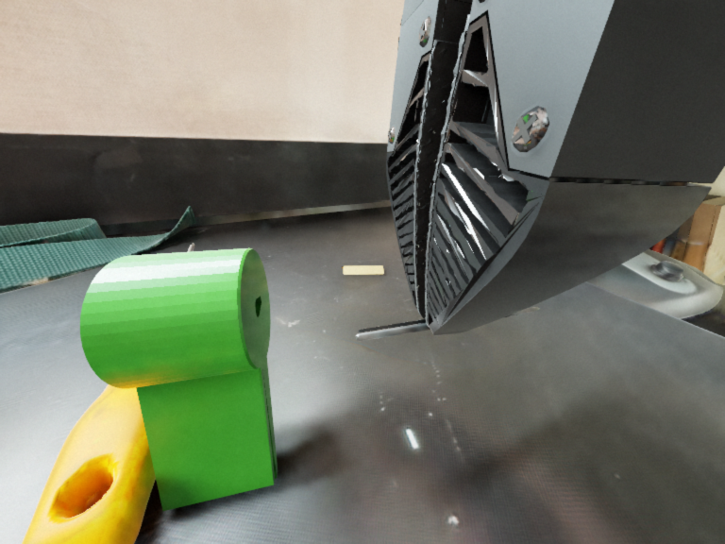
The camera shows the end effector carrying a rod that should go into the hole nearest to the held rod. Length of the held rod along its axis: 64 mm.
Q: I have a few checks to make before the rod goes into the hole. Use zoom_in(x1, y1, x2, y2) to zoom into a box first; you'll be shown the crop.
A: zoom_in(190, 230, 440, 480)
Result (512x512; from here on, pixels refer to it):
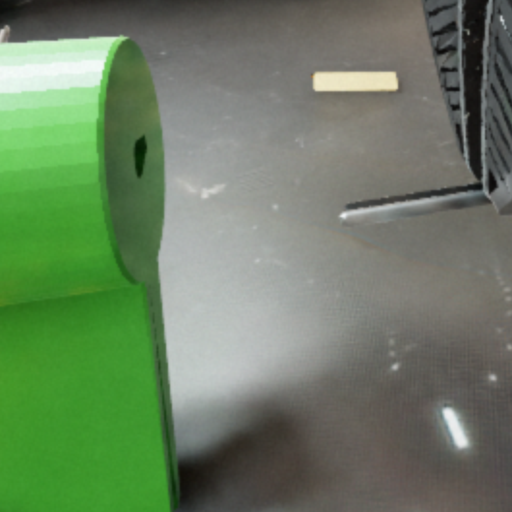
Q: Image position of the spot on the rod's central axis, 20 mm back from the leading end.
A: (465, 196)
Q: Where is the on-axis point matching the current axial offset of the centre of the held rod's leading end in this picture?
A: (327, 136)
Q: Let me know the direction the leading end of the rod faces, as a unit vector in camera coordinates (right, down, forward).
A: [-0.98, 0.11, -0.17]
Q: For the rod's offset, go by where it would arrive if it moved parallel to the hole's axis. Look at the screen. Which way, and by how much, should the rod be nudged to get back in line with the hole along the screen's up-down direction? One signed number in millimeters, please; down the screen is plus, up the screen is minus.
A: -12.1 mm
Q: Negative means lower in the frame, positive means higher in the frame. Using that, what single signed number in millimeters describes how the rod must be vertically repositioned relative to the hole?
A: +12.1 mm
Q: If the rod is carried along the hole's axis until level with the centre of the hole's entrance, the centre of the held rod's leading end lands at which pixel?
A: (139, 243)
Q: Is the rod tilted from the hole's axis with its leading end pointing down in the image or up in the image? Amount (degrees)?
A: down, 1°
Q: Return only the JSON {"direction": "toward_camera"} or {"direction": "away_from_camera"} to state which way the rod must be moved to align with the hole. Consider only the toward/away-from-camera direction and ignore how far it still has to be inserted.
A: {"direction": "away_from_camera"}
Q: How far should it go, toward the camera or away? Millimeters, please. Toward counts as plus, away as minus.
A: -3.1 mm
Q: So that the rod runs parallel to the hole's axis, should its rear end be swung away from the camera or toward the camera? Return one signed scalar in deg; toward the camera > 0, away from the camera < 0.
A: -2
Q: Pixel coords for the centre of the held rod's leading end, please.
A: (339, 216)
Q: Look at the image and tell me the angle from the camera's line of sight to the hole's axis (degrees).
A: 77°
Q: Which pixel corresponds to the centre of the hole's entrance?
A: (141, 156)
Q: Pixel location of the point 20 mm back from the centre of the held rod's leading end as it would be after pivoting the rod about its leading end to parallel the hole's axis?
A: (464, 199)
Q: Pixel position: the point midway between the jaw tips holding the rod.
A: (508, 193)
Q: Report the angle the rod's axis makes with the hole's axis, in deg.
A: 2°
